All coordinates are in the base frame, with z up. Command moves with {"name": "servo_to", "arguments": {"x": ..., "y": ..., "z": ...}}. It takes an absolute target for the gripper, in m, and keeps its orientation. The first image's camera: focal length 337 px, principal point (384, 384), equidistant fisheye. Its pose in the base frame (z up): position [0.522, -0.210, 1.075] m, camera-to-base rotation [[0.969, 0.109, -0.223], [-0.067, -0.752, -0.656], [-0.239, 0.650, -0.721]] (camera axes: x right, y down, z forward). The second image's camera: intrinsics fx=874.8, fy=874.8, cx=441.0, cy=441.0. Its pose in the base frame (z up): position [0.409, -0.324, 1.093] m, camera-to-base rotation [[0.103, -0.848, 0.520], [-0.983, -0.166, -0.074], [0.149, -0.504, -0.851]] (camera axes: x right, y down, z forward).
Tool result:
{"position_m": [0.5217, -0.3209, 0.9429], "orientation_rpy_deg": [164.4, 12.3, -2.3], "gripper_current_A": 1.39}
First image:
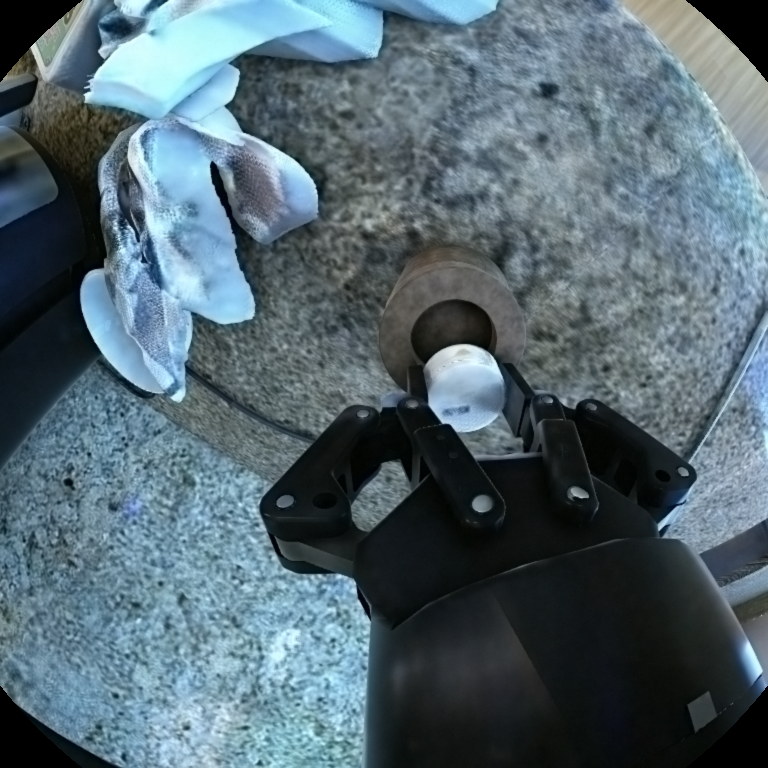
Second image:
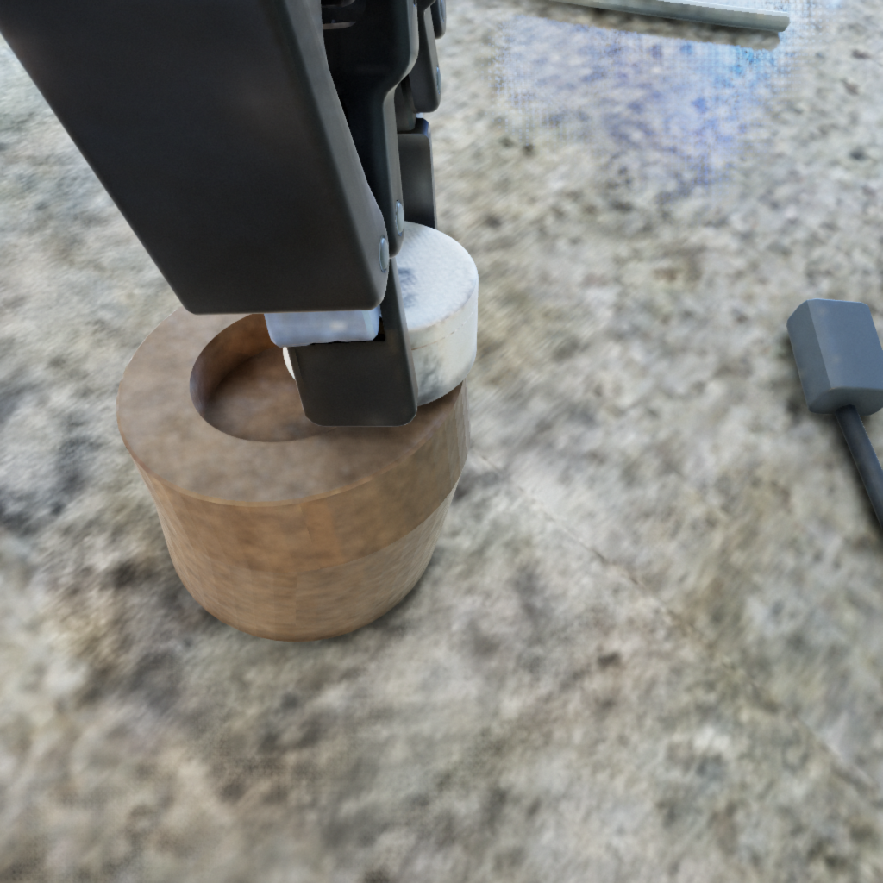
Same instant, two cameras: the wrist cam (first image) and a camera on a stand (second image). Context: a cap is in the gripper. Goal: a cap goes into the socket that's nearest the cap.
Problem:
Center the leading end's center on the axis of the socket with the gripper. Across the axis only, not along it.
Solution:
{"name": "servo_to", "arguments": {"x": 0.5172, "y": -0.3021, "z": 0.9390}}

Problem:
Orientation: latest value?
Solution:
[164.4, 12.3, -2.3]

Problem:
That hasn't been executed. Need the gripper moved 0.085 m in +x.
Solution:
{"name": "servo_to", "arguments": {"x": 0.6067, "y": -0.3209, "z": 0.9429}}
